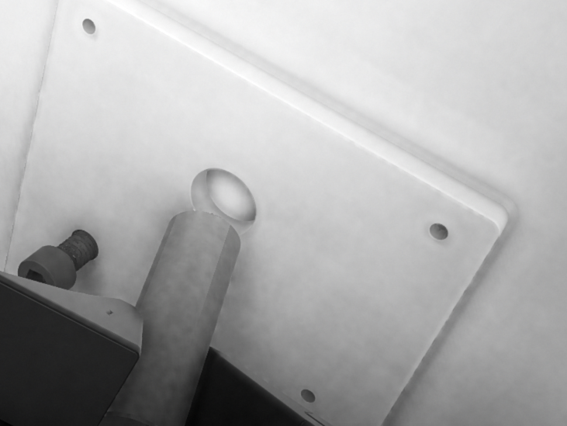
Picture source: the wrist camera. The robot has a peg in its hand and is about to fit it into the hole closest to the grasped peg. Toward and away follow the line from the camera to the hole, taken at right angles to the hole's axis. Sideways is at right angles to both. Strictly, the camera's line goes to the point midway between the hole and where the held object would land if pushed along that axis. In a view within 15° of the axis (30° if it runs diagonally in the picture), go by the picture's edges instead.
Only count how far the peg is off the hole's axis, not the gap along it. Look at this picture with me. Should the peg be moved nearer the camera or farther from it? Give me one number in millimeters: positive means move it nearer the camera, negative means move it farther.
-5.4 mm

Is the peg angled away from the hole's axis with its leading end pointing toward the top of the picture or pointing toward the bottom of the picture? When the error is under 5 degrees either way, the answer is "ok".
Up
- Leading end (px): (204, 236)
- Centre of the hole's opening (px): (222, 202)
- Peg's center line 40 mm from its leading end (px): (146, 396)
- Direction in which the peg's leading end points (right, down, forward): [0.25, -0.64, 0.73]
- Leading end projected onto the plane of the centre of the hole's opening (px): (243, 199)
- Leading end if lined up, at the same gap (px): (182, 239)
